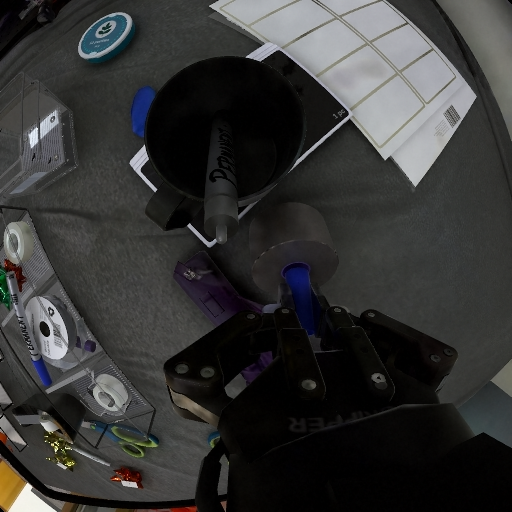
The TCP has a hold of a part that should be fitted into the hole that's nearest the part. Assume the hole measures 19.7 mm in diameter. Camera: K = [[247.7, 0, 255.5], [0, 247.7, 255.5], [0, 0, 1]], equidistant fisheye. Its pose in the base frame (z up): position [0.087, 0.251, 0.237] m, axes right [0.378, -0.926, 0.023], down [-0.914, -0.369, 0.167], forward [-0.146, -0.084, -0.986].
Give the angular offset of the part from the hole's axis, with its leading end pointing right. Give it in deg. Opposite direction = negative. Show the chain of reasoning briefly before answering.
Leading end at [296, 273]
30 mm back along its center line: [301, 312]
If it were straight, that would be at [304, 310]
The difference has a component of 3.4 px left
At about 1.53 px/mm, that's 3.4 / 1.53 = 2.2 mm
Its tail end leans asin(2.2 / 30) = 4° that way, so its leading end points right
Answer: 4
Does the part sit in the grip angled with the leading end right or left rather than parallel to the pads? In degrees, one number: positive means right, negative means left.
-2
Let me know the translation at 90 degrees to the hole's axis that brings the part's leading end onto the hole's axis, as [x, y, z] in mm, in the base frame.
[-0.3, 0.3, -0.1]
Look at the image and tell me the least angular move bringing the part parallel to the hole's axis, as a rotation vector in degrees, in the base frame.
[0, 5, 2]
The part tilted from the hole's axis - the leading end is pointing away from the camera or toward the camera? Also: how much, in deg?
Toward, 4°
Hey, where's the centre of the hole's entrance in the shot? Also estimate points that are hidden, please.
[295, 271]
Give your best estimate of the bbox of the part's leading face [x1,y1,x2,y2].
[285, 267, 308, 280]
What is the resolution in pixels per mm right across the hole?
1.4
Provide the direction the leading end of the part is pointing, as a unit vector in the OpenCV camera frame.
[-0.01, -0.80, 0.60]
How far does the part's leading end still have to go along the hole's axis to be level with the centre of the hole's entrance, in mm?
2.3 mm
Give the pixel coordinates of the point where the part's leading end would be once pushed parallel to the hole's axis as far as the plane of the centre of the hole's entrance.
[296, 271]
